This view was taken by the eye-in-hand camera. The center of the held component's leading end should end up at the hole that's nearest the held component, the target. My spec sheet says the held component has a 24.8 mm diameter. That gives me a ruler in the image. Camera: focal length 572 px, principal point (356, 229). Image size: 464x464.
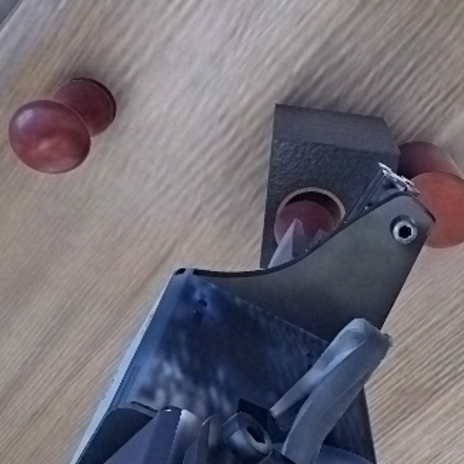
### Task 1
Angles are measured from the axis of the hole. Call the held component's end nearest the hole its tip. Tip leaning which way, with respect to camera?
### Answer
Away from the camera.
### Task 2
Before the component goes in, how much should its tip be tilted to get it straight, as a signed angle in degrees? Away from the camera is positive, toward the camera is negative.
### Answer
-8°
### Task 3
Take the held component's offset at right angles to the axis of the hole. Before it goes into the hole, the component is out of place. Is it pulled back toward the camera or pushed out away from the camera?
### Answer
Pushed out
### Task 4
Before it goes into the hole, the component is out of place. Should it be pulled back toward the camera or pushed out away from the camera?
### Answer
Pulled back
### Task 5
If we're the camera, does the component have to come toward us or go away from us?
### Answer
toward us
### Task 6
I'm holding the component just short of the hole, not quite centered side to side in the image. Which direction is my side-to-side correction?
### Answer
Rightward.
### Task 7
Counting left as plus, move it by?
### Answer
-3.0 mm
